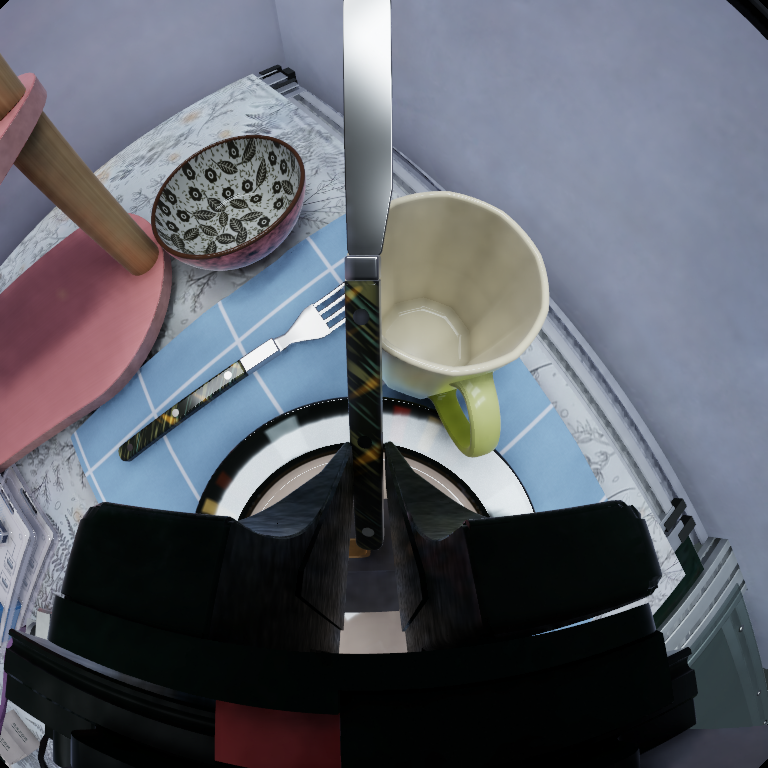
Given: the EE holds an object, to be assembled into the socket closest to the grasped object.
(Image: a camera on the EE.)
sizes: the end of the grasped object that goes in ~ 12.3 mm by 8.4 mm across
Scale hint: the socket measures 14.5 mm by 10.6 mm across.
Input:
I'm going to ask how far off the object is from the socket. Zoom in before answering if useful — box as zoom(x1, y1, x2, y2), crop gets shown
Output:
zoom(340, 470, 460, 590)
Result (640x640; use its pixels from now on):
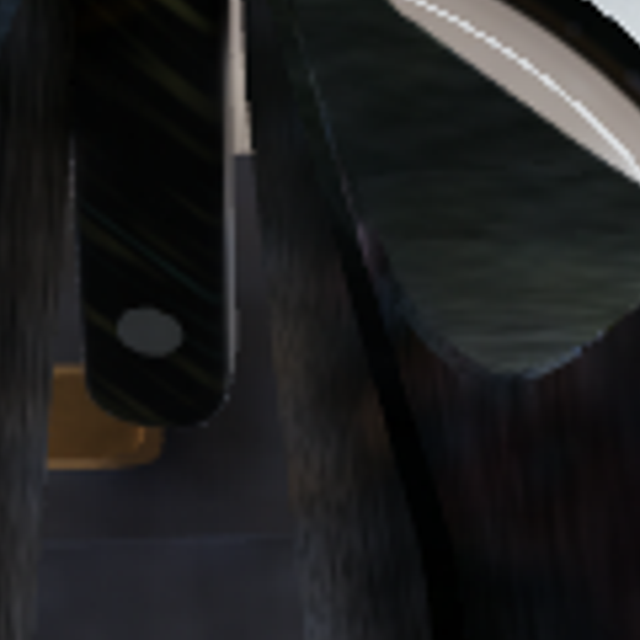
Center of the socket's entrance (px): (59, 416)
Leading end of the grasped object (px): (161, 402)
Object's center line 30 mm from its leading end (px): (151, 141)
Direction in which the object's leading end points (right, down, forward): [0.00, 0.93, 0.37]
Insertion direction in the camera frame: [0.00, 0.93, 0.36]
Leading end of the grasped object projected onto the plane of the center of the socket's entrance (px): (162, 430)

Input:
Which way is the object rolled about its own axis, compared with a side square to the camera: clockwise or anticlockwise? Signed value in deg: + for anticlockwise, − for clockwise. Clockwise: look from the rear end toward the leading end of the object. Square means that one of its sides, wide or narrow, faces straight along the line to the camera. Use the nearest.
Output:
-10

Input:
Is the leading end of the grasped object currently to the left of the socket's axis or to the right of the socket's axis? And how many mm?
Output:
Right, 9 mm

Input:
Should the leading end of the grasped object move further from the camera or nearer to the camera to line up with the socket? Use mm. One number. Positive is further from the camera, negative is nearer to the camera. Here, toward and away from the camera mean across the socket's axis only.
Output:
2

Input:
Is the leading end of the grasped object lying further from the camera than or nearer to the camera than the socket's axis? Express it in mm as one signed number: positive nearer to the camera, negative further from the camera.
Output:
2

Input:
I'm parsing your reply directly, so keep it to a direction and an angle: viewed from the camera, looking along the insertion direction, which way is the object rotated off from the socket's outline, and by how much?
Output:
clockwise 10°

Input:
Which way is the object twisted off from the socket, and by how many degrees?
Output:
Clockwise, 10°
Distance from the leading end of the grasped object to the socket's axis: 9 mm
